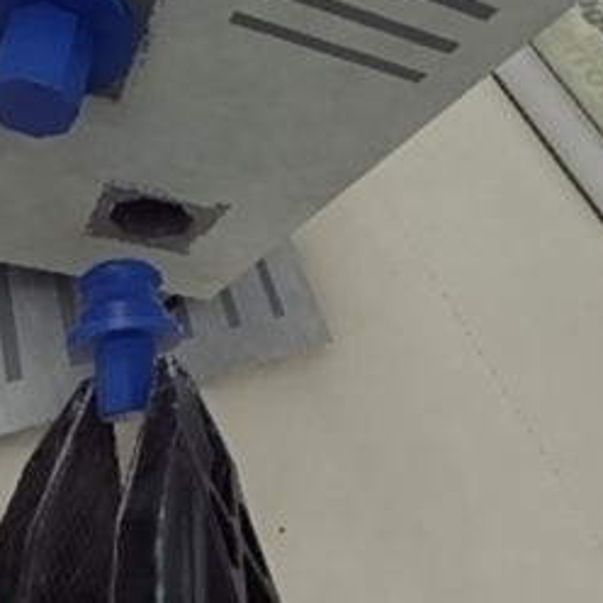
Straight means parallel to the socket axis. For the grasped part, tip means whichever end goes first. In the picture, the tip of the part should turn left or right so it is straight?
right
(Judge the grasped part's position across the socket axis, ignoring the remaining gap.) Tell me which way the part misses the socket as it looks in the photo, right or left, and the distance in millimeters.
Left, 5.5 millimeters
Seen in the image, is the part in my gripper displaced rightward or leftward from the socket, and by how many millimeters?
Leftward, 5.5 mm
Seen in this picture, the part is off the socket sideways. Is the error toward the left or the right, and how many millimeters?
Toward the left, 5.5 mm
